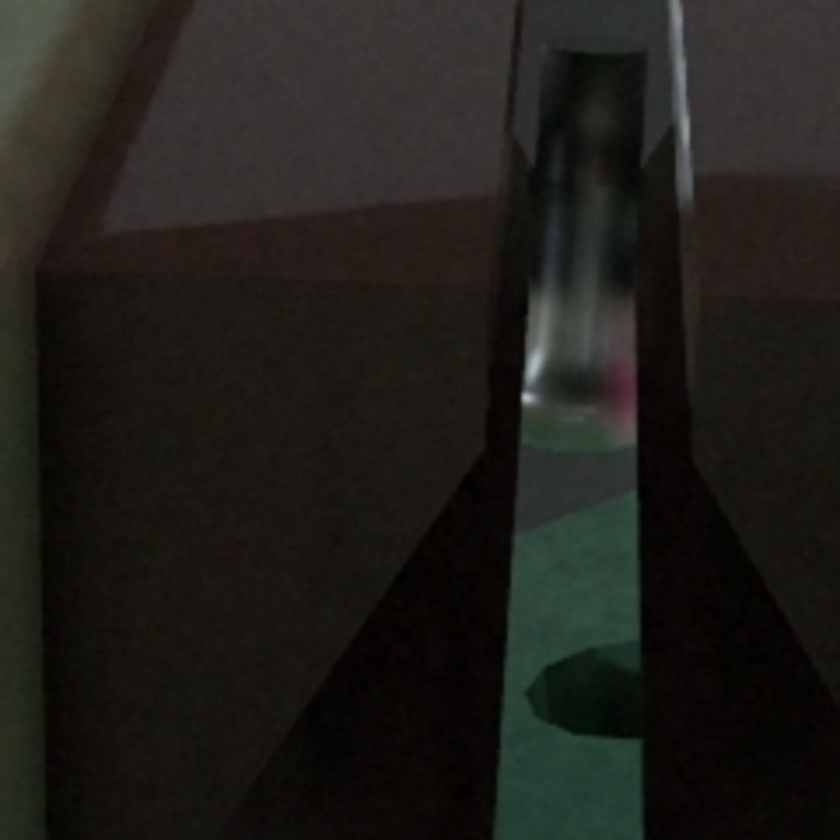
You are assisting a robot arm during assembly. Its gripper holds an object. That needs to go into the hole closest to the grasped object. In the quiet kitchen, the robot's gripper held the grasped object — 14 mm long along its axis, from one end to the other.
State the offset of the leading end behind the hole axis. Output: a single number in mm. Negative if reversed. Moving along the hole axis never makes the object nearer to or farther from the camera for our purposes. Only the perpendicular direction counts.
-1.5
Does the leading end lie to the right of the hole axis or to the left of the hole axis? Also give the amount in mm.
left, 1.7 mm
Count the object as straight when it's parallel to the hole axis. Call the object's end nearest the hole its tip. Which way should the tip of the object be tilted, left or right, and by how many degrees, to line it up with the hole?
Right, 7 degrees
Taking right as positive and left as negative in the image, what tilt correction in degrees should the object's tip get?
7°
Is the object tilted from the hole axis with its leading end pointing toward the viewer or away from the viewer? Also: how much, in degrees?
toward, 1°
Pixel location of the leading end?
(573, 434)
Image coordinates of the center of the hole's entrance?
(643, 687)
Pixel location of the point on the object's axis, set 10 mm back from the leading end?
(589, 146)
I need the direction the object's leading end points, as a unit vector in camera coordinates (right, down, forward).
[-0.05, 0.99, 0.09]
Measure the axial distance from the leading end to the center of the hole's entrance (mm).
9.8 mm
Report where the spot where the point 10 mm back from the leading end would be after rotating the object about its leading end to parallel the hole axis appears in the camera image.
(550, 148)
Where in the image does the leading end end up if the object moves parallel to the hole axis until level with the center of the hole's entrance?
(595, 708)
